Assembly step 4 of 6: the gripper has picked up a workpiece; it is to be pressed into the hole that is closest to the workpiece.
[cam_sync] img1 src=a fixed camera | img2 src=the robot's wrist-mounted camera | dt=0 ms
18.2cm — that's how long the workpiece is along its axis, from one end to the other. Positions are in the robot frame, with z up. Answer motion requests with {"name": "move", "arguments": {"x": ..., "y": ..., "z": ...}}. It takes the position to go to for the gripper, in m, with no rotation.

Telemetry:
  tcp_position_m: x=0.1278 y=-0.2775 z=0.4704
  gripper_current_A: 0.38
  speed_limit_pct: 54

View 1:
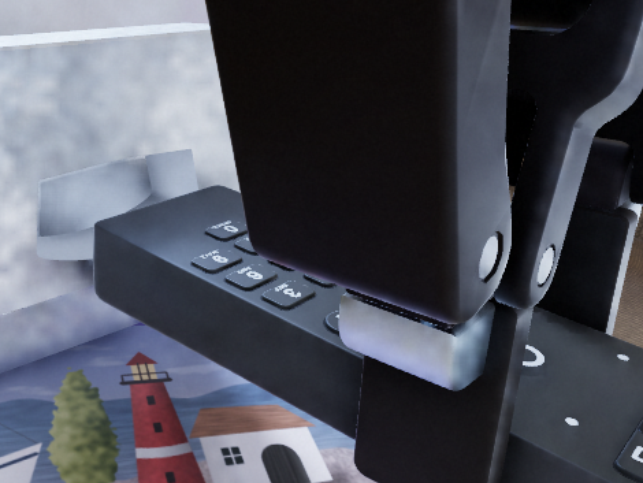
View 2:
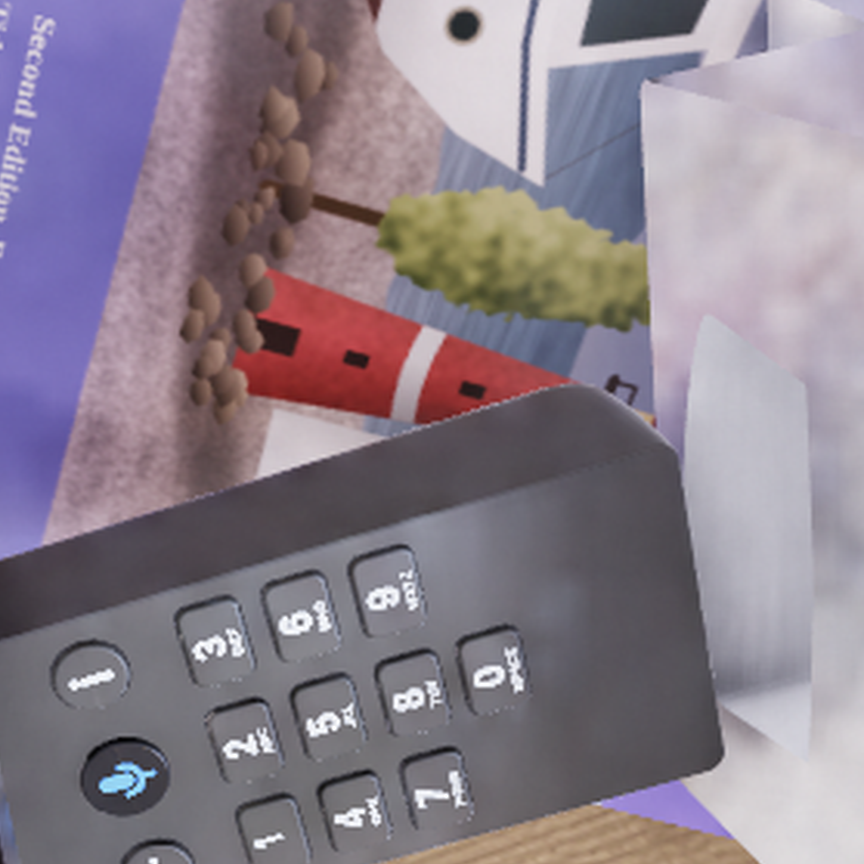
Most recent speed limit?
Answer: 54%

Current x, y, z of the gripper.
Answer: x=0.1278 y=-0.2775 z=0.4704
